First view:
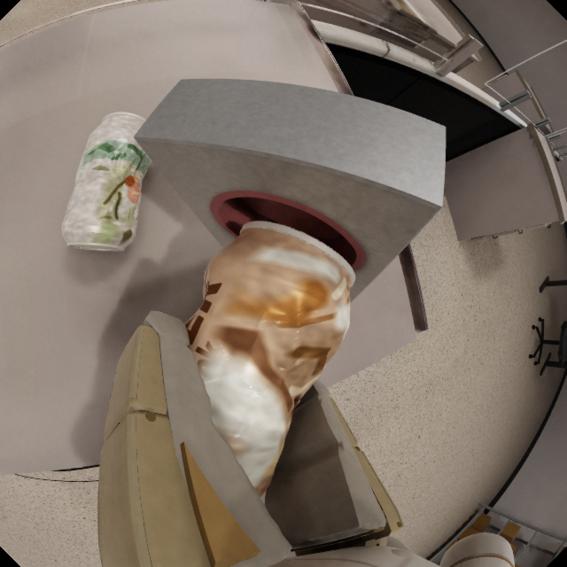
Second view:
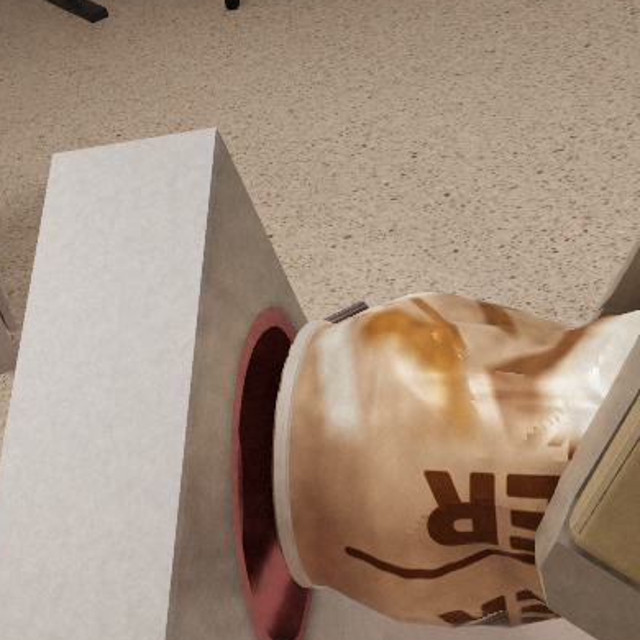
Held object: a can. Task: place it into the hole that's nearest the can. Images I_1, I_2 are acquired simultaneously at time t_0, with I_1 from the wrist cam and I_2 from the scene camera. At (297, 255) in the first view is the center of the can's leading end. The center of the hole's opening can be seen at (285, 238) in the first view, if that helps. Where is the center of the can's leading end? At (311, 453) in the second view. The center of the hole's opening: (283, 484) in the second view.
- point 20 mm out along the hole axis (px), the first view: (269, 280)
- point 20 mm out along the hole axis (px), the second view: (383, 481)
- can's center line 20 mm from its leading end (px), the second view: (410, 457)
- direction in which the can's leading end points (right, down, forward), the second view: [-0.90, -0.02, 0.44]
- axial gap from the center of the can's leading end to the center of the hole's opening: 5.0 mm
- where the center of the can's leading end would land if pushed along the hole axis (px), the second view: (288, 454)
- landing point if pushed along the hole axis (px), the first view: (301, 245)
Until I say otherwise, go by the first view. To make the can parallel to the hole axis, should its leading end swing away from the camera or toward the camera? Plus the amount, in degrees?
0°
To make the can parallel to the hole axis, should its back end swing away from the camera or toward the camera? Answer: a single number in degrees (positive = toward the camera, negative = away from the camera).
0
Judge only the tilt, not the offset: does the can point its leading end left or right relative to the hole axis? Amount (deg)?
5° right
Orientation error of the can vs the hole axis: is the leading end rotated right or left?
right
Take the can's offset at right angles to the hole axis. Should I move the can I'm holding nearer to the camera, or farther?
I should move it nearer.
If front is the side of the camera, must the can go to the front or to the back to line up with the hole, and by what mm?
To the front, 1.0 mm.
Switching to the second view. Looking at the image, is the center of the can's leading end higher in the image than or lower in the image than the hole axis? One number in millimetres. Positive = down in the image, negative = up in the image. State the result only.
-6.1
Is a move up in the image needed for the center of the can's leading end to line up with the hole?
no
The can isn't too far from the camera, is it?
Yes, it is.
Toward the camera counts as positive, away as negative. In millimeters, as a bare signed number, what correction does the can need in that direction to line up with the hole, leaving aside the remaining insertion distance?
5.0
